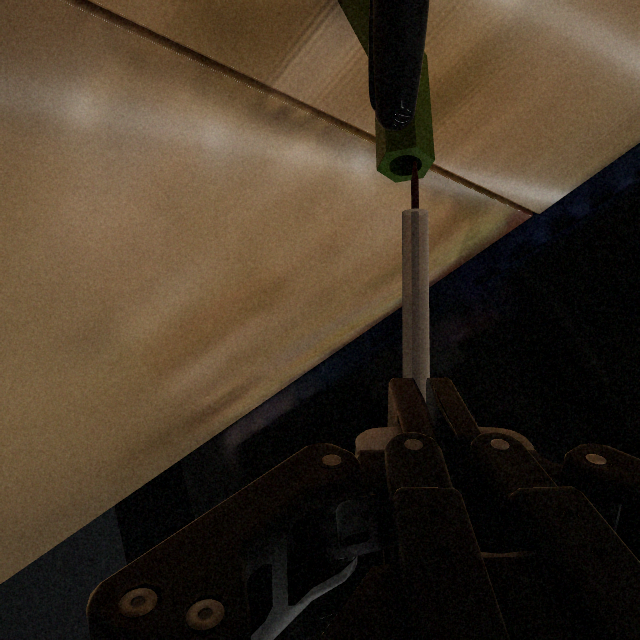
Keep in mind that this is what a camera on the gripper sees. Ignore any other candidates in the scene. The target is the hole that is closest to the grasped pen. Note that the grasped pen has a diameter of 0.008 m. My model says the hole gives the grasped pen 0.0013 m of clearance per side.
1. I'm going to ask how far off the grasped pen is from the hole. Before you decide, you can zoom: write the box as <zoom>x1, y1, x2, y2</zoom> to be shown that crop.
<zoom>330, 90, 510, 270</zoom>
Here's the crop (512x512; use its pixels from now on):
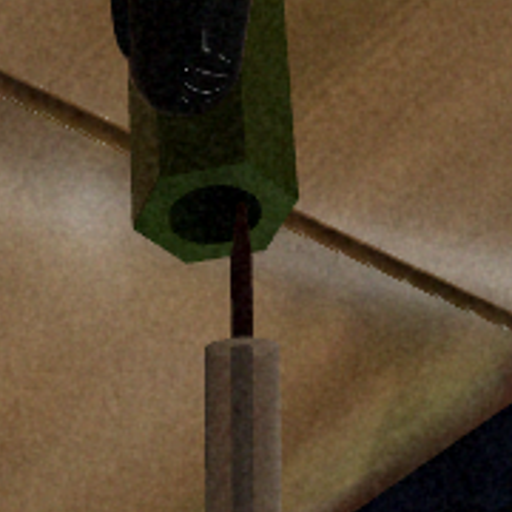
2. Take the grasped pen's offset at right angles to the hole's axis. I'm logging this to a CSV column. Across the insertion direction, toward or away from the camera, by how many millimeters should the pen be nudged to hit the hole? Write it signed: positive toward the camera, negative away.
-5.5
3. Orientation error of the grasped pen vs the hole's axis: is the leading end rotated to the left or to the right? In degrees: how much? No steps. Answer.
right, 3 degrees
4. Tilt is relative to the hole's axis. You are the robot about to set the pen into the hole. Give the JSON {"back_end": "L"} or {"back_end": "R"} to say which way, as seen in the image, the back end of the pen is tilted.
{"back_end": "L"}
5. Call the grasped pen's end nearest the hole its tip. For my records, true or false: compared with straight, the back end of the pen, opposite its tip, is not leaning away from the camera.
False
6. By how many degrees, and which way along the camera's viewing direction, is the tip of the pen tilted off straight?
18° toward the camera
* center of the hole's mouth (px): (214, 215)
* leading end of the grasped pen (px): (241, 203)
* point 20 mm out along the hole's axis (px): (222, 366)
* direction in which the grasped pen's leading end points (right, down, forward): [0.01, -1.00, 0.08]
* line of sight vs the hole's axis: 52 degrees
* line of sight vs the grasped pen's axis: 70 degrees
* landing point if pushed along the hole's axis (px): (239, 181)
